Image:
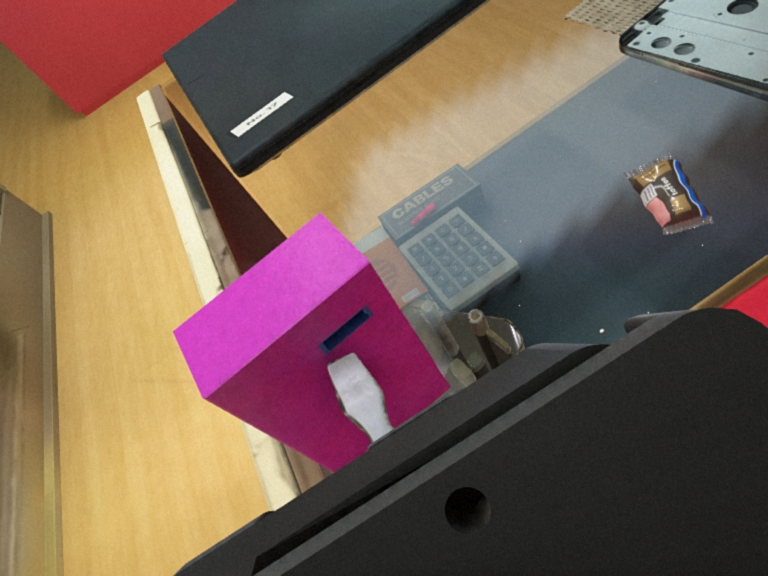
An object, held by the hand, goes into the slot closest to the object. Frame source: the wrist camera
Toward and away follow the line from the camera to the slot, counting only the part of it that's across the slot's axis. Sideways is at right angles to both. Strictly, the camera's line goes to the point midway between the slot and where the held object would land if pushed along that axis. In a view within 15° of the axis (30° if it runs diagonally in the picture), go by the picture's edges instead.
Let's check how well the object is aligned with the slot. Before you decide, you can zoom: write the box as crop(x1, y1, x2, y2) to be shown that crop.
crop(230, 260, 440, 470)
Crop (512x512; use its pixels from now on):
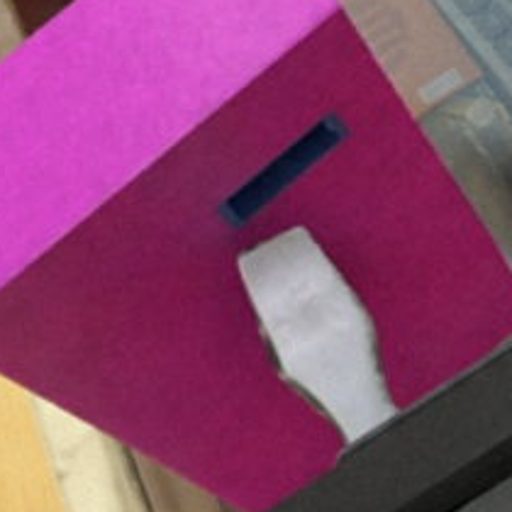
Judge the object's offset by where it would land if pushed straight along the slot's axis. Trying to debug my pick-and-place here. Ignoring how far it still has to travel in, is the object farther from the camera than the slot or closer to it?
Farther
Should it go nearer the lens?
Yes
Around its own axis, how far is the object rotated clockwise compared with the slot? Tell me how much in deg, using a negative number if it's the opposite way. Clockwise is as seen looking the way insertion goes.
6
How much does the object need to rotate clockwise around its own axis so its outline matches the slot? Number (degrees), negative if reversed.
-6
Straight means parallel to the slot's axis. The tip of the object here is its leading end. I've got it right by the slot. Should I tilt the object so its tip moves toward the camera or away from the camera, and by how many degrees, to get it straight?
Tip away from the camera, 16°
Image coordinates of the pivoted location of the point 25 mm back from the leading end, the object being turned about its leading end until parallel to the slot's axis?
[365, 369]
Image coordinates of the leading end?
[265, 237]
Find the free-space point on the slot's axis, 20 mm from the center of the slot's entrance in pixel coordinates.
[364, 270]
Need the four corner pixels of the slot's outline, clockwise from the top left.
[223, 203], [325, 118], [341, 138], [242, 222]
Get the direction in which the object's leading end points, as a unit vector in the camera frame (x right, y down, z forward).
[-0.50, -0.77, 0.40]
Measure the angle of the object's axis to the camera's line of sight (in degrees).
70 degrees
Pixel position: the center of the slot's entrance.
[283, 170]
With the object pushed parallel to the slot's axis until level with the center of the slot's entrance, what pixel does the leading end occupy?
[259, 228]
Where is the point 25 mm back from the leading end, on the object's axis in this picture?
[357, 399]
